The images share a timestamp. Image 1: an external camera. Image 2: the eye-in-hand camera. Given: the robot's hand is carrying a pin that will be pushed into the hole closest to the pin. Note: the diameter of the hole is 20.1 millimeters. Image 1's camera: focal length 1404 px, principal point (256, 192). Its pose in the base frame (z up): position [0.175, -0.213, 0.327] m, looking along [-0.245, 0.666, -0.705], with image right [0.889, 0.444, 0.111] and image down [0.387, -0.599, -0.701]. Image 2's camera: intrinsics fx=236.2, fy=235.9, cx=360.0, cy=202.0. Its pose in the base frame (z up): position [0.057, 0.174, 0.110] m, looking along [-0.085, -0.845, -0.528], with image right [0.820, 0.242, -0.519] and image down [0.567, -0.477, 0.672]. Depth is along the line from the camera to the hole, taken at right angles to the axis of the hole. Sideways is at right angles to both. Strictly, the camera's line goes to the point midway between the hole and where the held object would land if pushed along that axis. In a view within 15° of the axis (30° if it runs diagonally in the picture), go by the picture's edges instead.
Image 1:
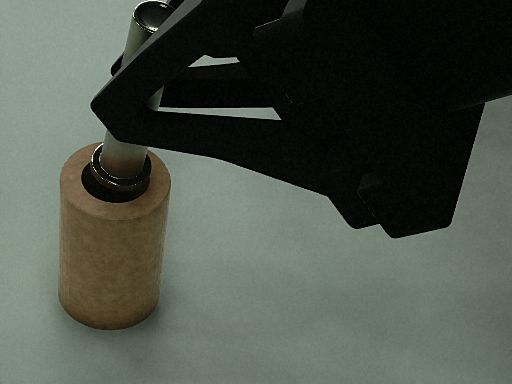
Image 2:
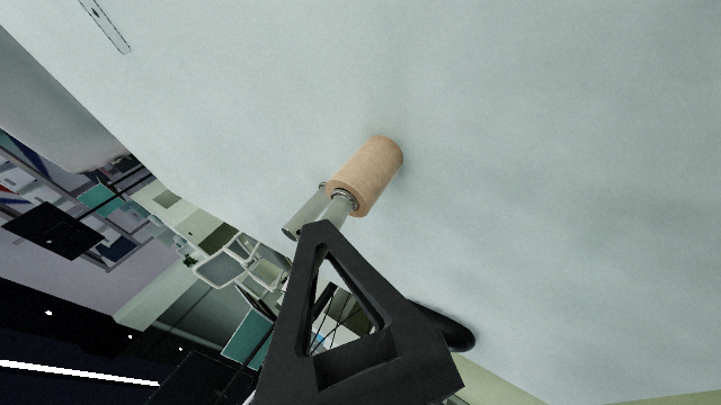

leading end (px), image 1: (120, 168)
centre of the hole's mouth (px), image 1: (115, 178)
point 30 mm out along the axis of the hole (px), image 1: (120, 102)
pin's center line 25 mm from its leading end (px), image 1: (133, 112)
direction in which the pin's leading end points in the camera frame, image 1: [-0.23, 0.62, 0.75]
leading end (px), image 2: (345, 198)
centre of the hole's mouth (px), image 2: (346, 199)
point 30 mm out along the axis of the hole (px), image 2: (316, 235)
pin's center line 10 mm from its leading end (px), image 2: (338, 211)
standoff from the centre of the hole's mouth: 1.4 mm
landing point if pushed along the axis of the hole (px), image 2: (346, 197)
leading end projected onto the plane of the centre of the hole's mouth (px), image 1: (119, 172)
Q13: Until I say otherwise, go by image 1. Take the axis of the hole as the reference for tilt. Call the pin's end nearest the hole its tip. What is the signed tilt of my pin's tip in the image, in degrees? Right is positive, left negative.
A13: -6.7°
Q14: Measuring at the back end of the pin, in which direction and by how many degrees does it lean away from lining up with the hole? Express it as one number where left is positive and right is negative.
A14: -6.7°
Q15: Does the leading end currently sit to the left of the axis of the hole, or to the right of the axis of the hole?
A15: right
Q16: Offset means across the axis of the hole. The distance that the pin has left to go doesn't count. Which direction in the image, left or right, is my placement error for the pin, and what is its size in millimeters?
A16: Right, 1.2 mm
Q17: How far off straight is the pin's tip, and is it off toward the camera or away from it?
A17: 5.1°, away from the camera
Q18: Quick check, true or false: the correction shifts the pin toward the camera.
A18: True
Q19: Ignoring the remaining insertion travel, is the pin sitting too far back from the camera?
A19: Yes.
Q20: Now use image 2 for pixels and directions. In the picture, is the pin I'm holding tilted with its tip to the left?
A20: Yes
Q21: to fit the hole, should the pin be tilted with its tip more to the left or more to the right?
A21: right
